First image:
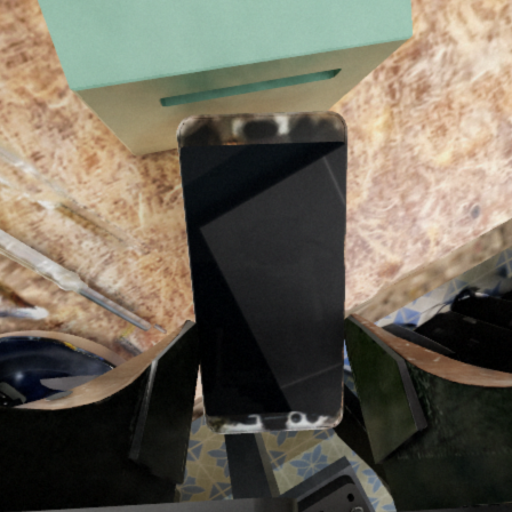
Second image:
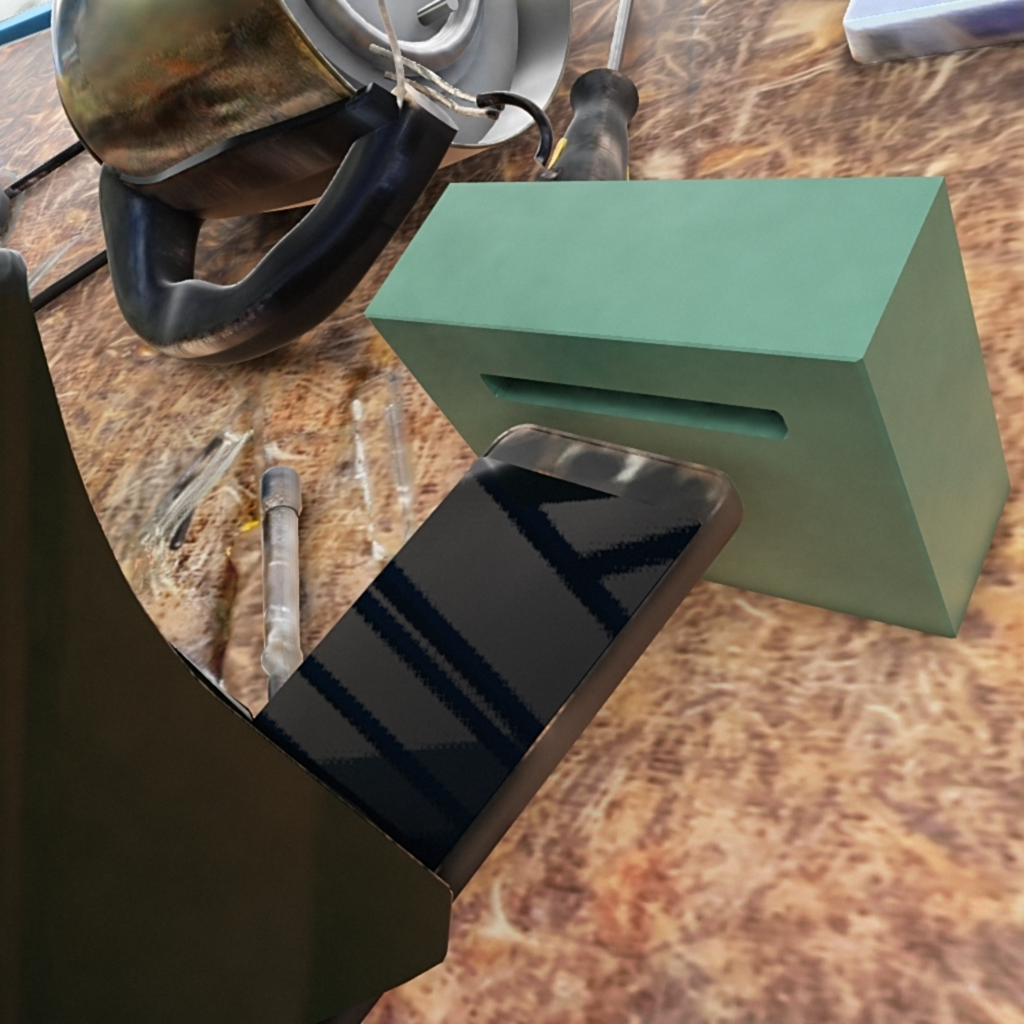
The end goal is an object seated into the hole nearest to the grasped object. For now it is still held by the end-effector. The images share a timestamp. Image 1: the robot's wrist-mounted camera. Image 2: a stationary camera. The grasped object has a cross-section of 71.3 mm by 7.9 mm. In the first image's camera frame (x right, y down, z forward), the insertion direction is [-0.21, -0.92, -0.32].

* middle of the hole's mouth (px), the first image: [253, 87]
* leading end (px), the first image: [261, 115]
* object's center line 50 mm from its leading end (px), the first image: [266, 238]
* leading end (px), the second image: [624, 454]
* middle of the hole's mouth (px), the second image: [622, 404]
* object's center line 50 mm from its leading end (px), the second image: [469, 643]
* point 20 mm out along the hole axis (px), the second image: [579, 483]
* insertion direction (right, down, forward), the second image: [0.46, -0.82, 0.35]
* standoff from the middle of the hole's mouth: 8.6 mm
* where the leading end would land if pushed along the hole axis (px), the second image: [641, 420]
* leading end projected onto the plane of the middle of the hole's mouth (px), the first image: [257, 91]
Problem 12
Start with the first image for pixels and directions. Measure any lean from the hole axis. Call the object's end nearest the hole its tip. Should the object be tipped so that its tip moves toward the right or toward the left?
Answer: Its tip should move toward the left.
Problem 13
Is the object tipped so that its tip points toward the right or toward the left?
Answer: Its tip points toward the right.
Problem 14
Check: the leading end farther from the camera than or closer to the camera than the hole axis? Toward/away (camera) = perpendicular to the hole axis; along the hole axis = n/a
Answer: farther
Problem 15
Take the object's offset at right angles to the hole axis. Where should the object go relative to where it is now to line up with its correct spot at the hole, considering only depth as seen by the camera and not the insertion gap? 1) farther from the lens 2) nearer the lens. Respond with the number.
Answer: 2
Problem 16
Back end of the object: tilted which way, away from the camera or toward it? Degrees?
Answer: Toward the camera, 6°
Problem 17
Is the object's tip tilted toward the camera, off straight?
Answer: No.
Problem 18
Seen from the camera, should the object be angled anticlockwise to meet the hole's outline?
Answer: No
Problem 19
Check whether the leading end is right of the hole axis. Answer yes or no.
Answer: yes
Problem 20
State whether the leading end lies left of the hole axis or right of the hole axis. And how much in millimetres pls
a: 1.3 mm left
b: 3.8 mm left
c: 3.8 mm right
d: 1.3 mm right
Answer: d
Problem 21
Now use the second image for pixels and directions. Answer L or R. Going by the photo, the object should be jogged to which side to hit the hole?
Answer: L
